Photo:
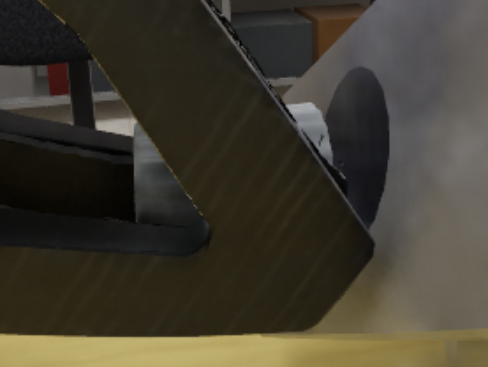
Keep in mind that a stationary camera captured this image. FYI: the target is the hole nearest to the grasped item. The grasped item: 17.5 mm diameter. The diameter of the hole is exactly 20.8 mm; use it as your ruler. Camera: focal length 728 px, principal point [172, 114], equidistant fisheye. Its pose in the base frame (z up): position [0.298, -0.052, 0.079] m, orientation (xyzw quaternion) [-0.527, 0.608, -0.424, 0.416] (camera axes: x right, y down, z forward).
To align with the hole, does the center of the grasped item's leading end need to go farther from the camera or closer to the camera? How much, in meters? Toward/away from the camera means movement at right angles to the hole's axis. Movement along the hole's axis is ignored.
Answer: 0.0024 m farther
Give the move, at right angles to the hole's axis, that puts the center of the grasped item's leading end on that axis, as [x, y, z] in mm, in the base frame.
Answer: [3.3, -0.4, 2.2]
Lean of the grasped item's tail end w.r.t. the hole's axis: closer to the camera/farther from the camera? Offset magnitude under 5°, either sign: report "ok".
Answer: Farther
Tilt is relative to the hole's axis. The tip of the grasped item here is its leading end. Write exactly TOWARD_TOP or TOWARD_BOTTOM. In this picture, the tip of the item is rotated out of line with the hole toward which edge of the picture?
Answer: TOWARD_TOP
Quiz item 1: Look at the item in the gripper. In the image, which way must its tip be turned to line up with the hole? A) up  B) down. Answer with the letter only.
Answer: B
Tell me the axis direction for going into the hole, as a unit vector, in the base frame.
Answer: [0.00, -0.98, -0.21]
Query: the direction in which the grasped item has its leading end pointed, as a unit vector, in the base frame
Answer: [-0.06, -1.00, -0.03]
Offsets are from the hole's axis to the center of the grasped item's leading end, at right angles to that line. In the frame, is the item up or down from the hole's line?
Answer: It's down from the line in the frame.
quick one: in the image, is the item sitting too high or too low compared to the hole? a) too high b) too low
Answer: b
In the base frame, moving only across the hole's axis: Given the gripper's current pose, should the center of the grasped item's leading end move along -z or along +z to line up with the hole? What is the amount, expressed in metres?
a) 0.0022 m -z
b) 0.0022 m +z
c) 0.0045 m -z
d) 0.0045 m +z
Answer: b
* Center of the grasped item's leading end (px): [317, 185]
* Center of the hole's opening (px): [349, 158]
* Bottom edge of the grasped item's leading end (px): [319, 266]
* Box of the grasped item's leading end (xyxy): [301, 103, 337, 266]
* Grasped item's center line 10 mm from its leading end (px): [224, 189]
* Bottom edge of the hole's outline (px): [338, 251]
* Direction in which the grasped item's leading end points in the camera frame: [1.00, -0.04, 0.03]
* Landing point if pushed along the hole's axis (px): [354, 188]
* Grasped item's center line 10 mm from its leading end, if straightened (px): [226, 176]
